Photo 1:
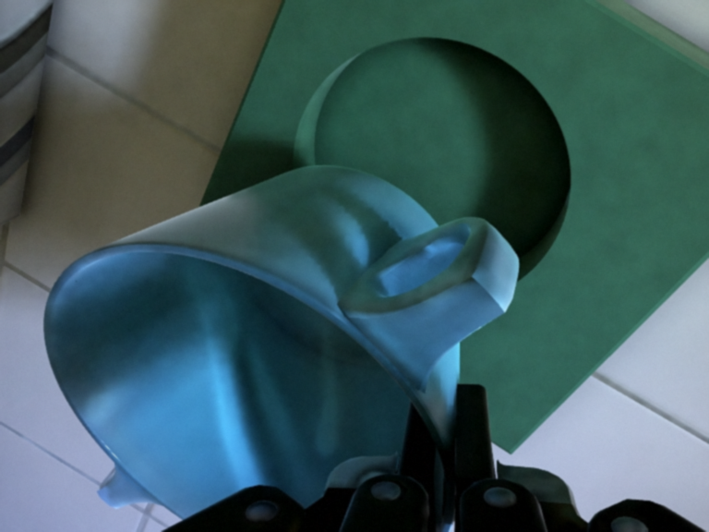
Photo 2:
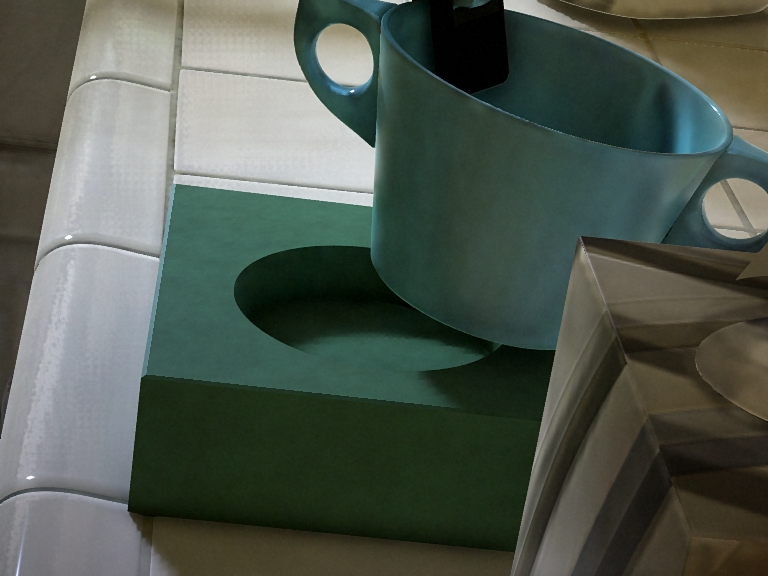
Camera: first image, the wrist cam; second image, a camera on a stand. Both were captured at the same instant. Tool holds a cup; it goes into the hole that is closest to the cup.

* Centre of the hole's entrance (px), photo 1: (422, 183)
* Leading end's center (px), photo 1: (348, 266)
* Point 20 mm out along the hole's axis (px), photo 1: (404, 210)
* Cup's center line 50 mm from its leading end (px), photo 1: (267, 387)
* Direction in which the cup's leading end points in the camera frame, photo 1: [0.37, -0.56, 0.74]
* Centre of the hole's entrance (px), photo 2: (371, 304)
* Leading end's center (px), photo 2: (483, 291)
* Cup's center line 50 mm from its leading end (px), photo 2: (541, 127)
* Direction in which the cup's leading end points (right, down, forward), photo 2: [-0.29, 0.87, 0.39]
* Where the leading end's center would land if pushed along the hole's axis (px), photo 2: (477, 325)
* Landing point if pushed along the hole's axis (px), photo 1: (359, 250)
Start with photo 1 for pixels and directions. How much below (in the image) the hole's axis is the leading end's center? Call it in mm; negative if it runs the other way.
23.8
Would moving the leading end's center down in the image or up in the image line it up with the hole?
Up
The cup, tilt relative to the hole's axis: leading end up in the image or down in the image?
Up
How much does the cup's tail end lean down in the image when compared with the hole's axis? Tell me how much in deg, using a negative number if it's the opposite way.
8
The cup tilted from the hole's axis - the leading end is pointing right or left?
Right
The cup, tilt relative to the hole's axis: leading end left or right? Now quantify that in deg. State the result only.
Right, 4°
